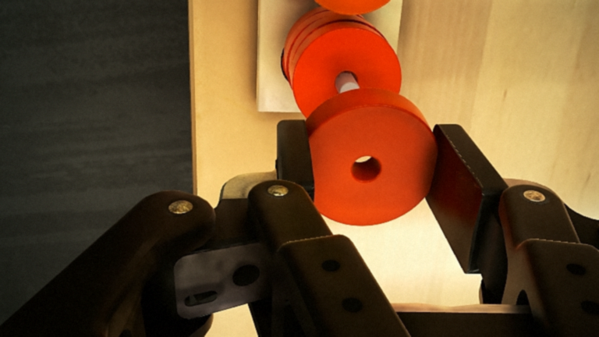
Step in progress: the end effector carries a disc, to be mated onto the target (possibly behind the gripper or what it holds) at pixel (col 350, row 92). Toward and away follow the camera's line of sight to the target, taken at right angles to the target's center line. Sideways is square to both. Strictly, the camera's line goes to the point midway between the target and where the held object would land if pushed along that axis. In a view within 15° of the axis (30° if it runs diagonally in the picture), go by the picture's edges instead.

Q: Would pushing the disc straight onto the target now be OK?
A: No. Tilt the disc's rear end 5° to the right and 5° toward the viewer, pivoting on its leading end. Move the disc 4.3 mm to the right and 3.8 mm toward the viewer. Then push it straight on.
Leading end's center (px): (363, 149)
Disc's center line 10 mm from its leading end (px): (368, 168)
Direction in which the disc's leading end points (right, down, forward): [-0.06, -0.52, 0.85]
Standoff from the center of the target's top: 34.6 mm
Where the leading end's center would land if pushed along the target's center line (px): (343, 108)
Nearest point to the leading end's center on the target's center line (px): (371, 130)
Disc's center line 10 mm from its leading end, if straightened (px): (370, 164)
